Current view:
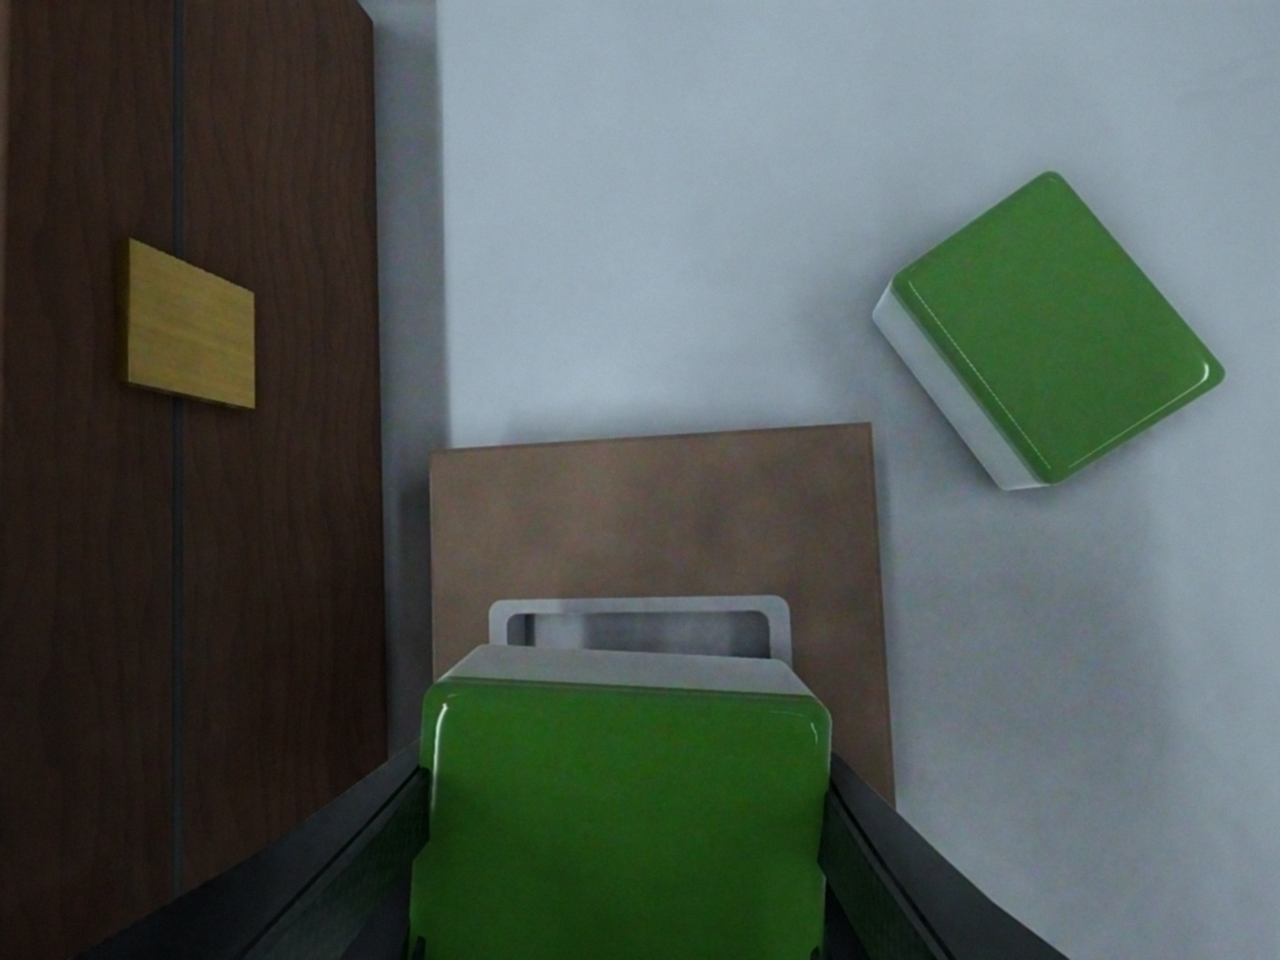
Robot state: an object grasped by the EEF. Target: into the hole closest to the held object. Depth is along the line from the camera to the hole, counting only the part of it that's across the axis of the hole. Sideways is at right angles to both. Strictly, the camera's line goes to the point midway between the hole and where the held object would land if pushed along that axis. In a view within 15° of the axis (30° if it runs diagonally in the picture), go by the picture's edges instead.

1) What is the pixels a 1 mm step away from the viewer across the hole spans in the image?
5.0
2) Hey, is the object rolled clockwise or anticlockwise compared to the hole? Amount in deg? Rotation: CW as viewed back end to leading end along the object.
5.3 degrees clockwise
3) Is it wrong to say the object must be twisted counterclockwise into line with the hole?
No
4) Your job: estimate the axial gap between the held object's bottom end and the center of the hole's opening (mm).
21.2
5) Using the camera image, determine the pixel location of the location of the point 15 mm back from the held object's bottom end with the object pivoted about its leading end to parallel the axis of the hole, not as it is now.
(604, 804)
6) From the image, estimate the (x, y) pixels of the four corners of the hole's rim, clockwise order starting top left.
(506, 613), (768, 610), (779, 818), (511, 806)
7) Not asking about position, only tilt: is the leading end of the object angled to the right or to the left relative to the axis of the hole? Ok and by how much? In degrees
9.3 degrees left
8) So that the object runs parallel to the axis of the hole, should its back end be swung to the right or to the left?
left
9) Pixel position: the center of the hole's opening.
(636, 711)
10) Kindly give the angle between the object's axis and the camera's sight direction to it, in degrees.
21.9
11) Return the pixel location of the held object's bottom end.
(625, 763)
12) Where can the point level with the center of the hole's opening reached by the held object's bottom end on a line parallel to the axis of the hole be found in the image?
(647, 722)
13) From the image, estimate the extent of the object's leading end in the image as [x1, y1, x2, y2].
[462, 641, 786, 886]
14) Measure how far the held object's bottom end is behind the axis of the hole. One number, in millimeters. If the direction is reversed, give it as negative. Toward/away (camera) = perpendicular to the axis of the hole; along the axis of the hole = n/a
0.7
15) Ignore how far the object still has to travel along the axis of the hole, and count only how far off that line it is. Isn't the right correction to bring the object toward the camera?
Yes
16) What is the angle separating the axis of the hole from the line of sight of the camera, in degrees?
19.9
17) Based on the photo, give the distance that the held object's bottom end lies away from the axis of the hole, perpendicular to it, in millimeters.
3.0
